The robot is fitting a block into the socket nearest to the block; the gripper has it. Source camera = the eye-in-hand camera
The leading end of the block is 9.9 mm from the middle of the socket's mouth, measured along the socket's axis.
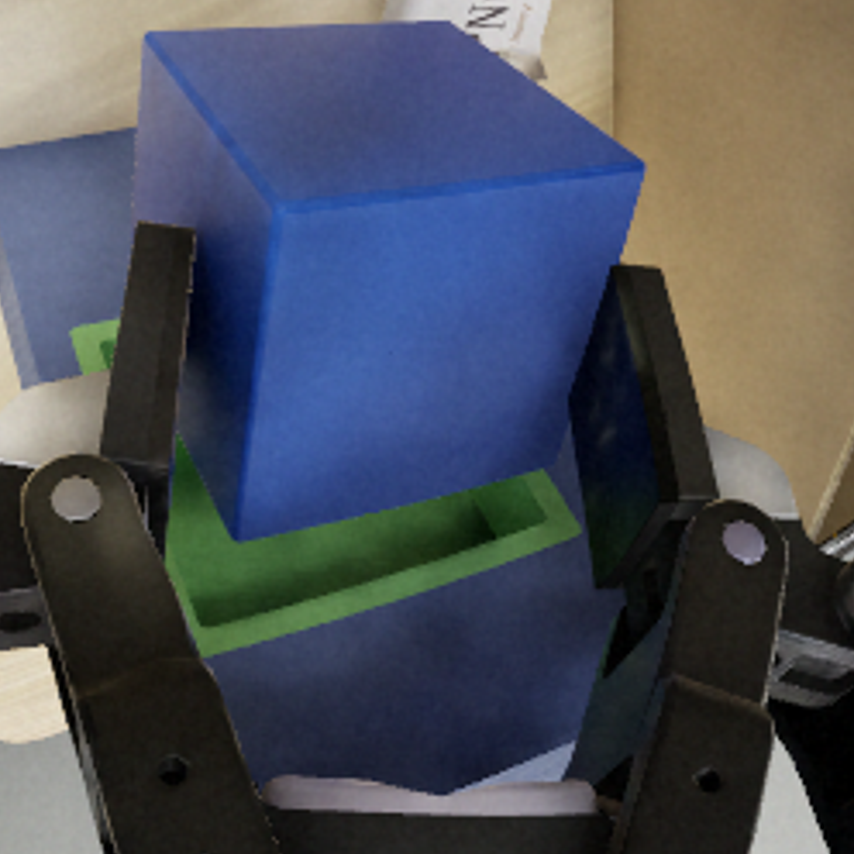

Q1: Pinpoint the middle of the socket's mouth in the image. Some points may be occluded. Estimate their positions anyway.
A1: x=314, y=432

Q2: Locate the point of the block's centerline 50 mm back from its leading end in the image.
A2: x=381, y=98

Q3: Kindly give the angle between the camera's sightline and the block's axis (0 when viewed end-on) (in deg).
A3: 52 degrees

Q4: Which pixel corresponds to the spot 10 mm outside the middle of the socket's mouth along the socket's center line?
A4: x=321, y=394

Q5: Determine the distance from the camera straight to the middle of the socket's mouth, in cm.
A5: 17.9 cm

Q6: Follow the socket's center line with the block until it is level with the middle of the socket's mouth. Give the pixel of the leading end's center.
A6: x=323, y=434

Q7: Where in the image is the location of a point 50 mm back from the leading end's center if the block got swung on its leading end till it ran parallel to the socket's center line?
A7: x=378, y=141

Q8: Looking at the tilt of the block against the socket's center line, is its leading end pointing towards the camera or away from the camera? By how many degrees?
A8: towards, 12 degrees

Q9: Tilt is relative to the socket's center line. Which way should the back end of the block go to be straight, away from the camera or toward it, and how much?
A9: Toward the camera, 12 degrees.

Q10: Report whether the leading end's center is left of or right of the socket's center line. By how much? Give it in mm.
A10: right, 1.5 mm

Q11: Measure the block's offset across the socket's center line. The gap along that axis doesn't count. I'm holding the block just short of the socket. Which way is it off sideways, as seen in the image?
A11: Right.

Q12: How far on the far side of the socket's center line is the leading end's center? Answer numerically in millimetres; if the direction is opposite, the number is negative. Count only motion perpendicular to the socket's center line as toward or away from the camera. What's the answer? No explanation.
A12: -0.1
